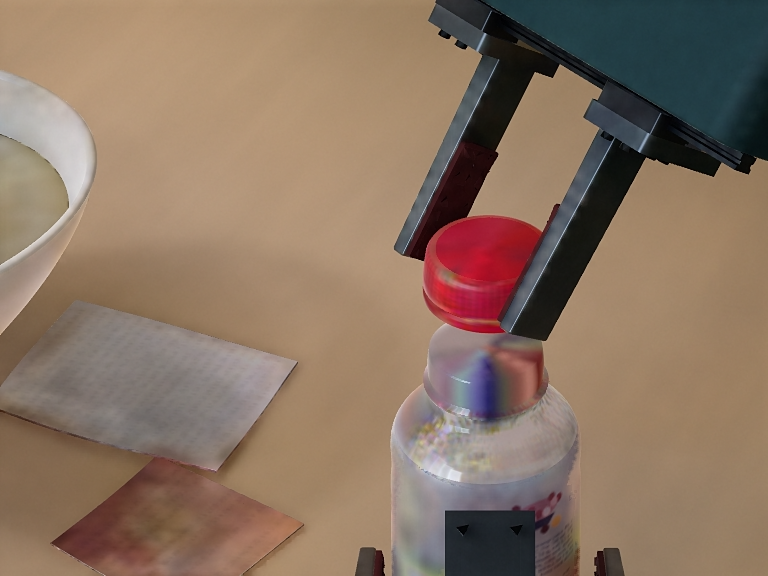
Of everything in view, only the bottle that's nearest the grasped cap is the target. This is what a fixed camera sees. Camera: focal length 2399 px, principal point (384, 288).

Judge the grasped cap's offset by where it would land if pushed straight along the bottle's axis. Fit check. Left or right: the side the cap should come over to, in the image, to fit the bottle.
Left

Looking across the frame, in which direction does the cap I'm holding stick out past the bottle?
To the right.

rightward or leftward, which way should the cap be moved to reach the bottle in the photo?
leftward

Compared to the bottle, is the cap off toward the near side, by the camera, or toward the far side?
Toward the far side, 1.1 mm.
